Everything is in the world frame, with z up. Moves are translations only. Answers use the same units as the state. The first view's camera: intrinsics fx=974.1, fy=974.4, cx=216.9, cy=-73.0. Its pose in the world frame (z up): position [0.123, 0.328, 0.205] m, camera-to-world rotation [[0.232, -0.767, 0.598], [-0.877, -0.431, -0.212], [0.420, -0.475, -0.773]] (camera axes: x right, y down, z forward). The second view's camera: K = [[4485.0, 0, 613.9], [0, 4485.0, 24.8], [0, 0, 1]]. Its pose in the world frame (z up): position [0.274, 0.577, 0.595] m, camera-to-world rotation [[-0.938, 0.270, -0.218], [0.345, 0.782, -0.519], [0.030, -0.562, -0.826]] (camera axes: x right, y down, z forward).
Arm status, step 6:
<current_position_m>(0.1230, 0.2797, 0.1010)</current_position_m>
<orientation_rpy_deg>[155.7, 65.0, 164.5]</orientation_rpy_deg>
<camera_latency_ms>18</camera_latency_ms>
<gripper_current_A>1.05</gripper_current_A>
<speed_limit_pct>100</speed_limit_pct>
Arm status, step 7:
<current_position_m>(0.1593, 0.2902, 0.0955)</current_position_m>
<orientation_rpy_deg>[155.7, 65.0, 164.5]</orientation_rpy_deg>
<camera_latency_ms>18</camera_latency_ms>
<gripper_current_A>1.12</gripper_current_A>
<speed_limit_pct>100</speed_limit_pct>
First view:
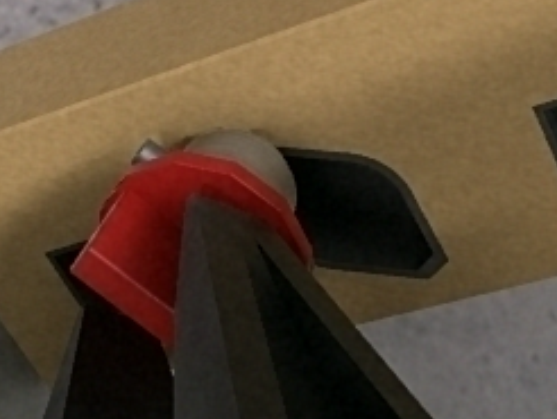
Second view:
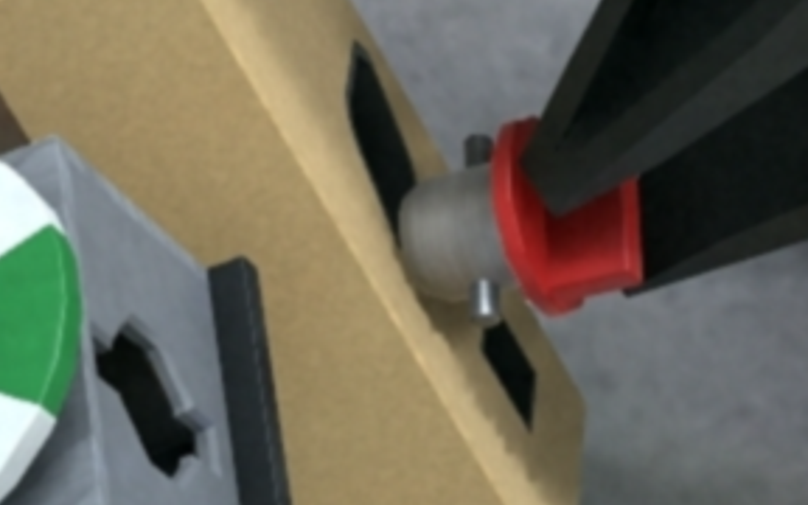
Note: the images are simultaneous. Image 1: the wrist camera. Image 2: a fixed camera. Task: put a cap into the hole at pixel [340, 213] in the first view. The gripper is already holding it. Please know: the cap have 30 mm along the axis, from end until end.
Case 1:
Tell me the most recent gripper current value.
1.12 A
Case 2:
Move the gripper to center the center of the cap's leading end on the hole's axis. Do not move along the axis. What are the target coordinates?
(0.1577, 0.2752, 0.0973)
